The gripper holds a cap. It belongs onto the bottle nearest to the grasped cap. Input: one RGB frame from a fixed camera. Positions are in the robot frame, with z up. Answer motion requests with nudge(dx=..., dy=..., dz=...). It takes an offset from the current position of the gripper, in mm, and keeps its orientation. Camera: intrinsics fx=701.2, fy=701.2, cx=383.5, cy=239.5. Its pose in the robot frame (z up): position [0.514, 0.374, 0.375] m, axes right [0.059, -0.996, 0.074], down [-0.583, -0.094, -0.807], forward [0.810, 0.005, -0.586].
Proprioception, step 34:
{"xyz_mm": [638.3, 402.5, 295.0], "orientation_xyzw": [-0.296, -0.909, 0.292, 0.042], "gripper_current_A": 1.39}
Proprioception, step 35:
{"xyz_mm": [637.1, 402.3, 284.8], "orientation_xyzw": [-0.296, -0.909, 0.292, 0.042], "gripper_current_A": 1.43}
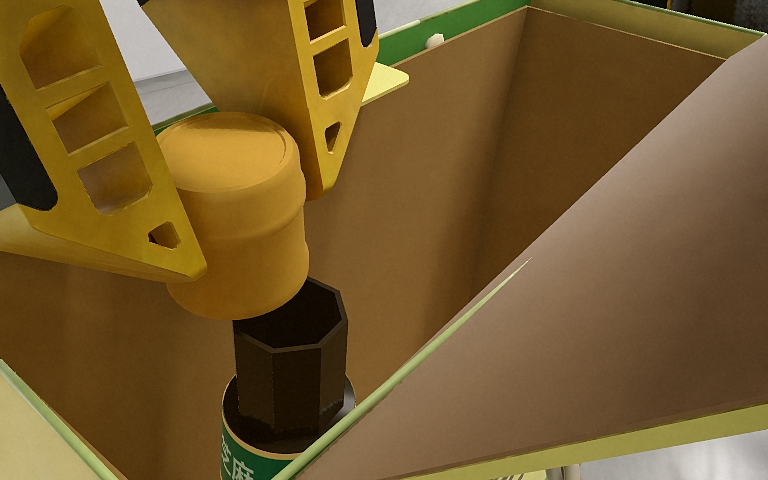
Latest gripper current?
1.43 A
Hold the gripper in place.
nudge(dx=0.0, dy=0.0, dz=0.0)
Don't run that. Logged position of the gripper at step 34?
[638.3, 402.5, 295.0]
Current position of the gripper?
[637.1, 402.3, 284.8]
